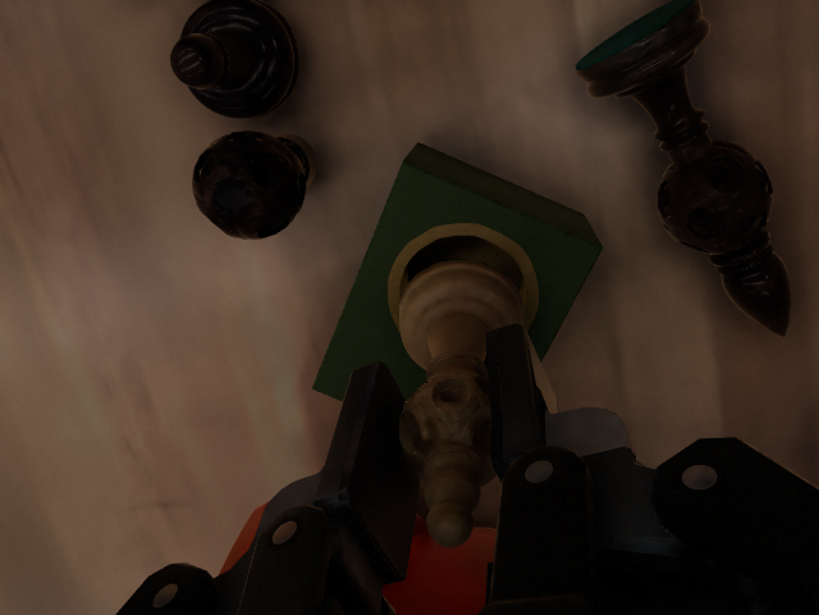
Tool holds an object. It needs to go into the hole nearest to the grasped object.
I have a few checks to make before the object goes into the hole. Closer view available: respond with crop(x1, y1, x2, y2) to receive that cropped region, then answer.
crop(220, 130, 700, 610)
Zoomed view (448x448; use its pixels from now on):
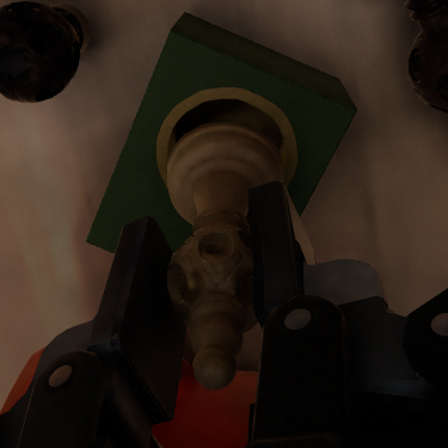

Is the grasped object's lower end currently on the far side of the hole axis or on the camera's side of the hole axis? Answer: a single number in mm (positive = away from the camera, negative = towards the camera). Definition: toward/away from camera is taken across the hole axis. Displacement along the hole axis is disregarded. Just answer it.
2.9

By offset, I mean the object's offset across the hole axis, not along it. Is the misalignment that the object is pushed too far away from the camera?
Yes

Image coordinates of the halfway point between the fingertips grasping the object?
(218, 238)

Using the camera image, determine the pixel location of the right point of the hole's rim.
(285, 161)

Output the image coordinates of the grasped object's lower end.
(225, 170)

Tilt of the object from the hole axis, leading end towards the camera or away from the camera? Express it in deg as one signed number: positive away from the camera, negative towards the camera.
-9

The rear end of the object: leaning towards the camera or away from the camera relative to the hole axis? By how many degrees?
Away, 9 degrees

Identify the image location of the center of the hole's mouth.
(225, 155)

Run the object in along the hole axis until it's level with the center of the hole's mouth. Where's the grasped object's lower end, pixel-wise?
(225, 166)

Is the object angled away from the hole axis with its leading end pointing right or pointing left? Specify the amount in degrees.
Left, 1 degree

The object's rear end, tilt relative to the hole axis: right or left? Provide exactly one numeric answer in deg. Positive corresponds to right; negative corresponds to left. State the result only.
1

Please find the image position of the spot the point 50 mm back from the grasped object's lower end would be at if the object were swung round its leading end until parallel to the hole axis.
(214, 266)
